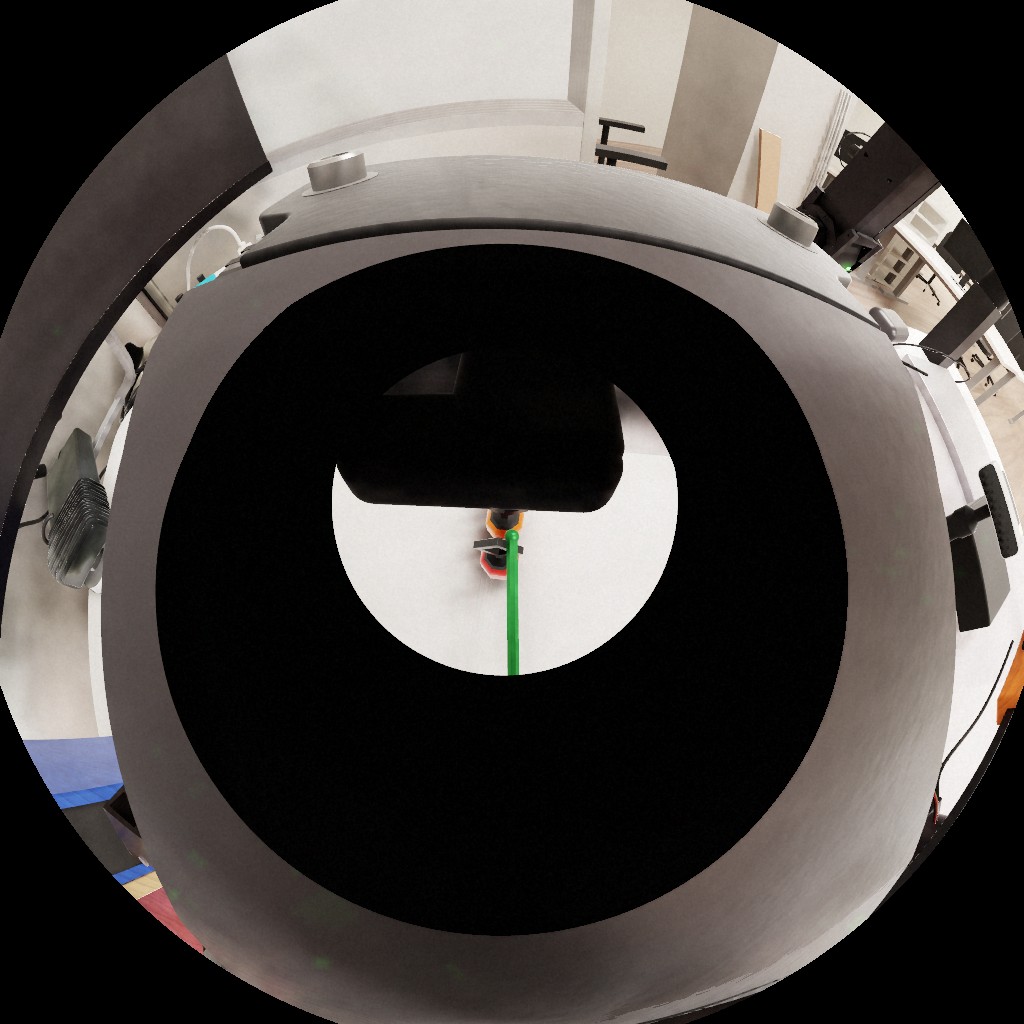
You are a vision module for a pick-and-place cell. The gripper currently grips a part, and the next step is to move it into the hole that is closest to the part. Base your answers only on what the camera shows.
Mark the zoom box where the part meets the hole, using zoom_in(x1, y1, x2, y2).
zoom_in(430, 470, 600, 640)
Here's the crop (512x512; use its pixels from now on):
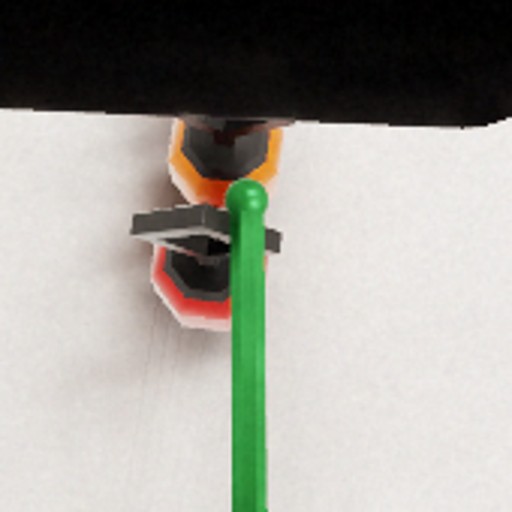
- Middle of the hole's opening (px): [222, 116]
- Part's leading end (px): [246, 178]
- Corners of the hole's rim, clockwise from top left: [177, 111], [221, 100], [268, 121], [223, 131]
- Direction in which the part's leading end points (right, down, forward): [-0.01, -0.95, 0.32]
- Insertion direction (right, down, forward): [0.12, -0.94, 0.33]
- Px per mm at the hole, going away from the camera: 2.6
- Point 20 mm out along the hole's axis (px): [201, 266]
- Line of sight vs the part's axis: 74°
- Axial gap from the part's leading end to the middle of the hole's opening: 10.0 mm
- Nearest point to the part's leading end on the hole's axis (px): [212, 190]
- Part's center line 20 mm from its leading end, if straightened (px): [225, 341]
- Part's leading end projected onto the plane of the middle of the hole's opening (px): [256, 101]
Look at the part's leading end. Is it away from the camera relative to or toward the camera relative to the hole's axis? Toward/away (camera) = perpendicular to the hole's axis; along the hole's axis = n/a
Toward
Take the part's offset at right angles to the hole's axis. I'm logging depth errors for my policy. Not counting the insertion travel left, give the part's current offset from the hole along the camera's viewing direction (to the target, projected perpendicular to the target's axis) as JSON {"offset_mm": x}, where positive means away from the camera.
{"offset_mm": -7.0}
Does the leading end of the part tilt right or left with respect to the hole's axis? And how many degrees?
Left, 8°
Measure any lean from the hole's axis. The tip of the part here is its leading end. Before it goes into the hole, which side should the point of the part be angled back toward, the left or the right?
It should be angled back toward the right.
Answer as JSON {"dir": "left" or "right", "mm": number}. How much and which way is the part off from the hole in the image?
{"dir": "right", "mm": 4.0}
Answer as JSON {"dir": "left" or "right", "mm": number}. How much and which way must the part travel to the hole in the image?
{"dir": "left", "mm": 4.0}
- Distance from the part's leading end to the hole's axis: 8.1 mm
